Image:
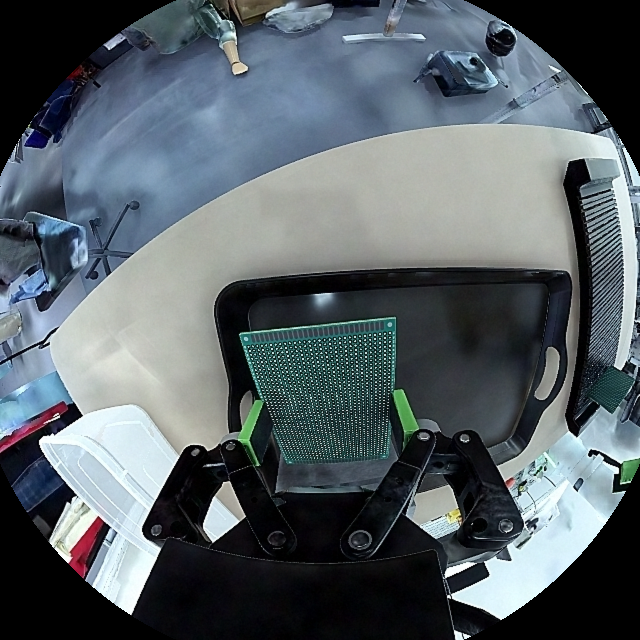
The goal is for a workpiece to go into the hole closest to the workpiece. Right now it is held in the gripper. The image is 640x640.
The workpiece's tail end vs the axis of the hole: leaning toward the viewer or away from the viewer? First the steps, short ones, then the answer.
Leading end at [336, 462]
50 mm back along its center line: [330, 422]
If it were straight, that would be at [330, 415]
The difference has a component of 6.7 px toward the viewer
At about 0.93 px/mm, that's 6.7 / 0.93 = 7.2 mm
Its tail end leans asin(7.2 / 50) = 8° that way, so its leading end points away from the viewer
So: toward

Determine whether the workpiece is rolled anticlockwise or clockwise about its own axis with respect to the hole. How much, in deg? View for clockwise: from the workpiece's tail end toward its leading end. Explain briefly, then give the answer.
Across its leading end, its midline runs from [287, 463] to [387, 457]
Matched to the hole, that would run from [287, 466] to [386, 453]
So it's rolled about 5° clockwise
So: 5° clockwise
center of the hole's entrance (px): [340, 486]
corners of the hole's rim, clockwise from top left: [292, 487], [386, 475], [388, 480], [292, 492]
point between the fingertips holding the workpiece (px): [329, 400]
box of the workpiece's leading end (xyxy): [287, 456, 387, 464]
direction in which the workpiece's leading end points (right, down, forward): [0.13, 0.91, 0.40]
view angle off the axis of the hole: 35°
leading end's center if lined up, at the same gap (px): [336, 462]
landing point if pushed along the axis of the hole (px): [340, 486]
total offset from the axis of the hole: 0.3 mm
